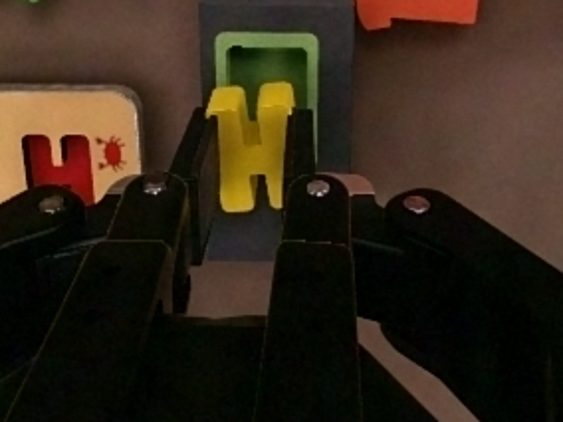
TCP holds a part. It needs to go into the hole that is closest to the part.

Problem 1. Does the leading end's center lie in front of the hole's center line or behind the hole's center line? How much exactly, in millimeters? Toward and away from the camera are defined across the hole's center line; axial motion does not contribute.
behind, 8.5 mm
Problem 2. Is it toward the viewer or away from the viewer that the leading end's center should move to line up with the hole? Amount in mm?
toward, 8.5 mm
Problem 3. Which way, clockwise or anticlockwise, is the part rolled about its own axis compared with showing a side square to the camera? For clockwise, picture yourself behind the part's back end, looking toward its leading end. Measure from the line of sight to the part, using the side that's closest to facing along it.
anticlockwise
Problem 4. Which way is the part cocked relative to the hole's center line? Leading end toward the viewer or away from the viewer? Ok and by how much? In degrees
toward, 7.0 degrees
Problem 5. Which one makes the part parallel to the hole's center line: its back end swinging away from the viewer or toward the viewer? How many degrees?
toward, 7.0 degrees
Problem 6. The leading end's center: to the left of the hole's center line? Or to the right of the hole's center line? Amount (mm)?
left, 0.5 mm
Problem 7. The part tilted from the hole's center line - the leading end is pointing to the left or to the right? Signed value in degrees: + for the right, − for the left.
-1.4
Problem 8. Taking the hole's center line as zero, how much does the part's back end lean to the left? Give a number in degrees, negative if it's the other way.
-1.4
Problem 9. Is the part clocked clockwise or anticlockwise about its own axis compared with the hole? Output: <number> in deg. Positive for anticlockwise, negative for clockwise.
6.4
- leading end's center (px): (259, 134)
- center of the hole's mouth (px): (267, 101)
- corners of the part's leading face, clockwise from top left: (211, 87), (291, 80), (304, 177), (228, 183)
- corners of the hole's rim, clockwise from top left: (225, 46), (307, 47), (307, 154), (228, 153)
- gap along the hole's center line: 3.6 mm
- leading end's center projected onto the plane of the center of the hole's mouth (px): (260, 128)
